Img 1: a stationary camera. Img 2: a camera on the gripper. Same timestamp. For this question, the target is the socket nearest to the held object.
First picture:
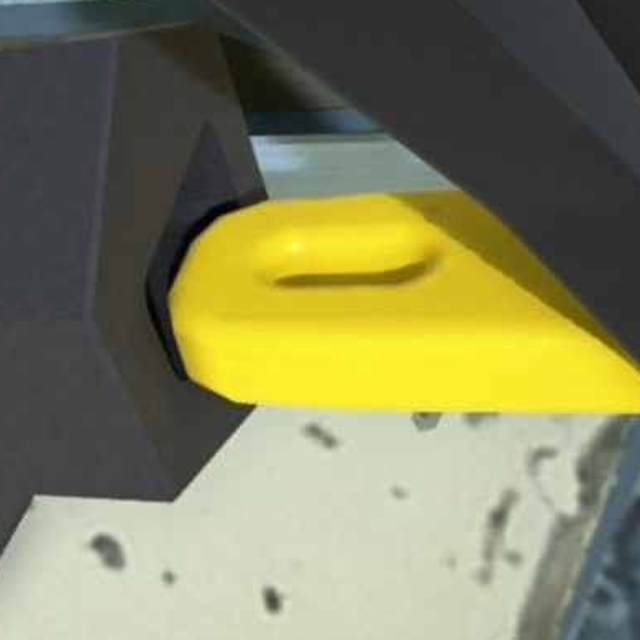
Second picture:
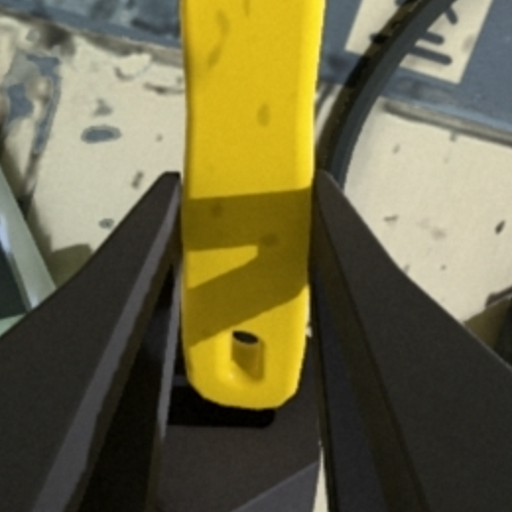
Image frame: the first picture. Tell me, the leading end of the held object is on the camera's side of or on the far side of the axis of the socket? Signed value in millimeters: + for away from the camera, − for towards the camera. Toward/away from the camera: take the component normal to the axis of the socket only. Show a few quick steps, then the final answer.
The first picture: leading end at (186, 297), socket at (197, 247)
The second picture: leading end at (243, 388), socket at (210, 391)
Let g be the gap along the axis, d the offset away from the first picture's camera, and s the offset downward in the first picture
s ≈ 5.2 mm
In the first picture it looks -1.3 mm out along the axis: 0.93 g + 0.36 d - 0.01 s = -1.3
In the second picture it looks 7.0 mm across the axis (right is positive): -0.62 d + 0.78 s = 7.0
Solving: g = 0.5 mm, d = -4.7 mm
Final answer: -4.7
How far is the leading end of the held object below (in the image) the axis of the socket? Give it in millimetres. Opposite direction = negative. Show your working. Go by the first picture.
Leading end at (186, 297), socket at (197, 247)
Gap along the axis ≈ 0.4 mm
Pushed straight in, it lands at (182, 297)
Its miss has a component of 49.8 px down in the image
Scale that way ≈ 9.52 px/mm
Offset = 49.8 / 9.52 = 5.2 mm
Final answer: 5.2
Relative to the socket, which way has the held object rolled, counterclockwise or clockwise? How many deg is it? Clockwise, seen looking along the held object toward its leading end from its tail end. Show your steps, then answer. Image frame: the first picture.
Across its leading end, its midline runs from (174, 261) to (197, 332)
Matched to the socket, that would run from (172, 264) to (198, 329)
So it's rolled about 5° clockwise
Final answer: 5 deg clockwise
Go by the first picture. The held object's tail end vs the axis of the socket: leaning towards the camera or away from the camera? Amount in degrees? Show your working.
Leading end at (186, 297)
20 mm back along its center line: (379, 295)
If it were straight, that would be at (379, 293)
The difference has a component of 0.2 px away from the camera
At about 2.36 px/mm, that's 0.2 / 2.36 = 0.1 mm
Its tail end leans asin(0.1 / 20) = 0° that way
Final answer: 0 deg
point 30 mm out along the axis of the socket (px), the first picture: (487, 236)
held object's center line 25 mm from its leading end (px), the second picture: (245, 313)
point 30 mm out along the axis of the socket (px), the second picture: (208, 300)
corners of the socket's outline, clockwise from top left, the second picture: (151, 356), (277, 360), (276, 429), (136, 424)
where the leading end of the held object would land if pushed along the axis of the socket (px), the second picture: (243, 389)
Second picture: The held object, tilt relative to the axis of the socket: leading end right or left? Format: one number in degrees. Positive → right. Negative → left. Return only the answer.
0
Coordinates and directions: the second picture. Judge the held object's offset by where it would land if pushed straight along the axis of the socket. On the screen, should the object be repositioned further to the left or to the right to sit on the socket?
It should be repositioned further to the left.
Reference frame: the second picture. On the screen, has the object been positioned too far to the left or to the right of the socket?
It has been positioned too far to the right.
